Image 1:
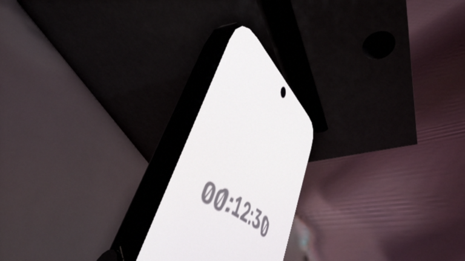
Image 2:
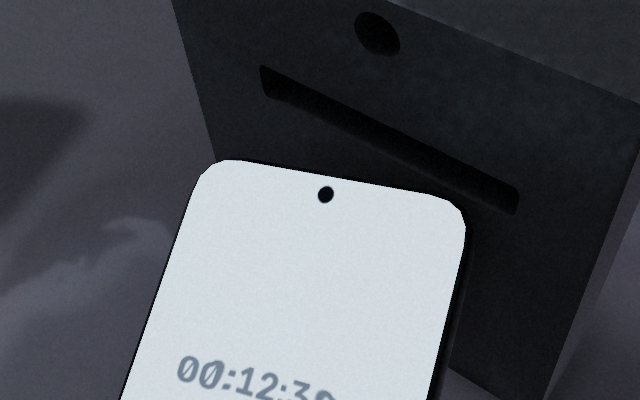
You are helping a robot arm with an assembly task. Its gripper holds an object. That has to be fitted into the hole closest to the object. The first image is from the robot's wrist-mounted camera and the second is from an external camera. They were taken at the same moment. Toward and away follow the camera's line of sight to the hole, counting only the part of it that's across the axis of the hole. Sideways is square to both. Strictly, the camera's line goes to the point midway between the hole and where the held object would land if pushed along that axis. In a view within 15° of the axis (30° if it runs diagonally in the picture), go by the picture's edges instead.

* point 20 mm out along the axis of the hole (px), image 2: [328, 193]
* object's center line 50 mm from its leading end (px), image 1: [234, 205]
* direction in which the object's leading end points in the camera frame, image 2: [0.28, -0.93, 0.26]

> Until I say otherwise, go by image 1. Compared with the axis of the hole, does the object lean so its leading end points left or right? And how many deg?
right, 12 degrees

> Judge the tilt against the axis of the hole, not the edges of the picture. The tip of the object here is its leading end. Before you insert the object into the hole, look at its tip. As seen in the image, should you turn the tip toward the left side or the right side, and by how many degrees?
The left side, 12 degrees

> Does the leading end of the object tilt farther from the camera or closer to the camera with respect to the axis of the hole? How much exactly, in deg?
closer, 23 degrees
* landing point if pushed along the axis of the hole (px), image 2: [365, 147]
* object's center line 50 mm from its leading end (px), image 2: [276, 384]
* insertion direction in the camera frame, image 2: [0.60, -0.67, 0.44]
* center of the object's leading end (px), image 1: [276, 79]
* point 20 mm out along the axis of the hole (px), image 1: [295, 97]

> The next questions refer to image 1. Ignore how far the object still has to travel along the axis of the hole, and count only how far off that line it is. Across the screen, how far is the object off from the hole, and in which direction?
7.3 mm to the left

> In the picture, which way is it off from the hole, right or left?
left
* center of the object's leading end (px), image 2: [338, 178]
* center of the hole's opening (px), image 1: [295, 69]

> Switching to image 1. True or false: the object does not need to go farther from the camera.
False

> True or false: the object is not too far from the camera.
True
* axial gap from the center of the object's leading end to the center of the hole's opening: 11.4 mm
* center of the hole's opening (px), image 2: [378, 137]

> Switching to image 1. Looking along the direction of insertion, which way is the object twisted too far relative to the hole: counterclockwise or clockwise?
counterclockwise

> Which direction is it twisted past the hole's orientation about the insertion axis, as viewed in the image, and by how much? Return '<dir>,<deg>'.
counterclockwise,4
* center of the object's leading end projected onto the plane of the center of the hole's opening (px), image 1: [277, 64]

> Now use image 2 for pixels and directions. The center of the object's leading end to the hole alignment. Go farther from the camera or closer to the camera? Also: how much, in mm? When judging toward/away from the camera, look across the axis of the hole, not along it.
closer, 7.5 mm

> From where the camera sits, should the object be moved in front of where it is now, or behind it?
in front
